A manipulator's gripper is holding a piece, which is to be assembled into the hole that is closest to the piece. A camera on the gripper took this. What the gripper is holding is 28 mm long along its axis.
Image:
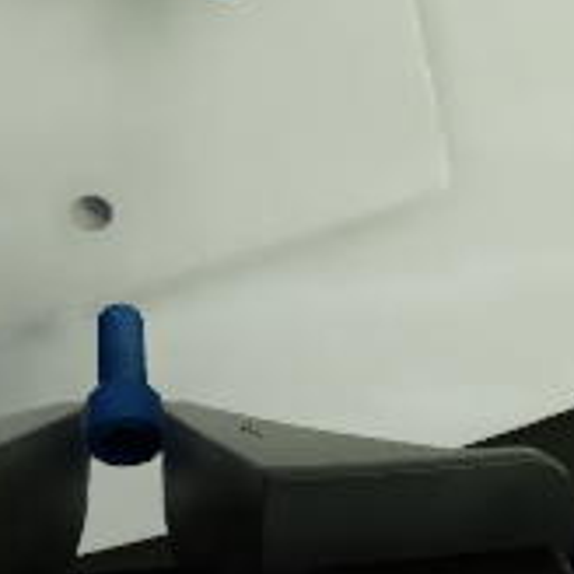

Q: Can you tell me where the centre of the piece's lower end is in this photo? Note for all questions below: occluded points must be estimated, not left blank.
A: (120, 320)
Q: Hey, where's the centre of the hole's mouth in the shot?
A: (90, 214)
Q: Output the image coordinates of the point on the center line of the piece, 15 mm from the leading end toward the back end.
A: (122, 381)
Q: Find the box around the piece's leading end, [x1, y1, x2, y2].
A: [97, 303, 143, 337]
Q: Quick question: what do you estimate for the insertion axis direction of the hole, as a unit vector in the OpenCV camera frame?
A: [-0.08, -0.58, 0.81]
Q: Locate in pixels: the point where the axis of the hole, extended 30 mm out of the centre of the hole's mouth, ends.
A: (91, 309)
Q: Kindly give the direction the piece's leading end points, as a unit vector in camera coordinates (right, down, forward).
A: [-0.07, -0.59, 0.81]
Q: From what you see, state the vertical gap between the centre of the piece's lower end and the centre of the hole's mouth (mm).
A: 35
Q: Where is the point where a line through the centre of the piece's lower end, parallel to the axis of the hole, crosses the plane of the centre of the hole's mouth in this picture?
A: (115, 208)
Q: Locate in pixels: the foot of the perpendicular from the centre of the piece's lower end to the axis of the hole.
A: (91, 326)
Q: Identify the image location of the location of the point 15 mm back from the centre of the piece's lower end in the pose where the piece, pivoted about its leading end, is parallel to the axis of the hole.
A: (123, 380)
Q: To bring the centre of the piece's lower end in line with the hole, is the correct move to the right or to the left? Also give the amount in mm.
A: 5 mm left
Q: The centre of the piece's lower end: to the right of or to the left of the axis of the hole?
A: right
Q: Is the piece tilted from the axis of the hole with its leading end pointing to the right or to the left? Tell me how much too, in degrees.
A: 0 degrees
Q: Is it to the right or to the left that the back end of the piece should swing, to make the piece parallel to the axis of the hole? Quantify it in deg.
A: 0 degrees
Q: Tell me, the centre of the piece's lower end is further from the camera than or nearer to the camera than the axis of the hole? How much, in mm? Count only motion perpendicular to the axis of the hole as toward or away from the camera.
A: 1 mm nearer
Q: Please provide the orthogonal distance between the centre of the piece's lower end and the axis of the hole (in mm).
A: 5
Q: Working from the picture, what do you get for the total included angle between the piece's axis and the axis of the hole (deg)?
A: 1
